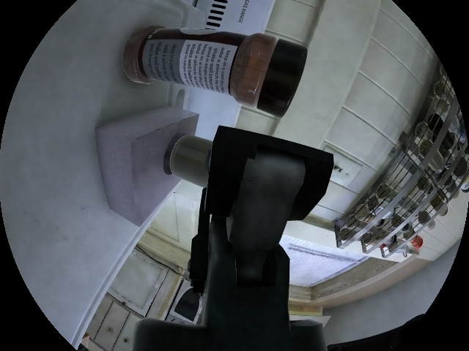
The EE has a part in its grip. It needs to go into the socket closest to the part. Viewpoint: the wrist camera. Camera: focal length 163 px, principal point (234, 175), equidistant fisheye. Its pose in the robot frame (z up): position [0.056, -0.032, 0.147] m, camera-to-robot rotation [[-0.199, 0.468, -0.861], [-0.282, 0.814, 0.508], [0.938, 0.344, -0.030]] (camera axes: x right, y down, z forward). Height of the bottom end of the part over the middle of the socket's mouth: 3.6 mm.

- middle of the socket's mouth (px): (175, 153)
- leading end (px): (181, 155)
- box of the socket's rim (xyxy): [163, 131, 186, 174]
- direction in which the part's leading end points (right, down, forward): [-0.93, -0.33, 0.17]
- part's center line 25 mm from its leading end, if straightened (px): (204, 163)
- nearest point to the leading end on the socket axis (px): (179, 154)
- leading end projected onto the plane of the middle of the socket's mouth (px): (178, 153)
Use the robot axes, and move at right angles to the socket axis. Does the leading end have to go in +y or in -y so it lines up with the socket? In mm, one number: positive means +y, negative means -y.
-2.6
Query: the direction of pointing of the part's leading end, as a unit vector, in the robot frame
[-0.12, 0.08, -0.99]
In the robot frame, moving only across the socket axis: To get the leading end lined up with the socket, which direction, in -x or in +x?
+x
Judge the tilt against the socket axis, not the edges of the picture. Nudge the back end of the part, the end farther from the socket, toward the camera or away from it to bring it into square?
Away from it
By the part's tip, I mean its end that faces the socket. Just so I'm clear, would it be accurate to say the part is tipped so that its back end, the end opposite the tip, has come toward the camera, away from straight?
Yes
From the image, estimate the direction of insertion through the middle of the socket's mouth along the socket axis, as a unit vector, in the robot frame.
[0.00, 0.00, -1.00]
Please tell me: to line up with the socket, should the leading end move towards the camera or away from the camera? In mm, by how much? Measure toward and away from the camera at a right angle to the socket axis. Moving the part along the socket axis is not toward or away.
Hard to tell from this view: probably between 8.0 mm towards and 2.0 mm away. A closer look or another angle would help.
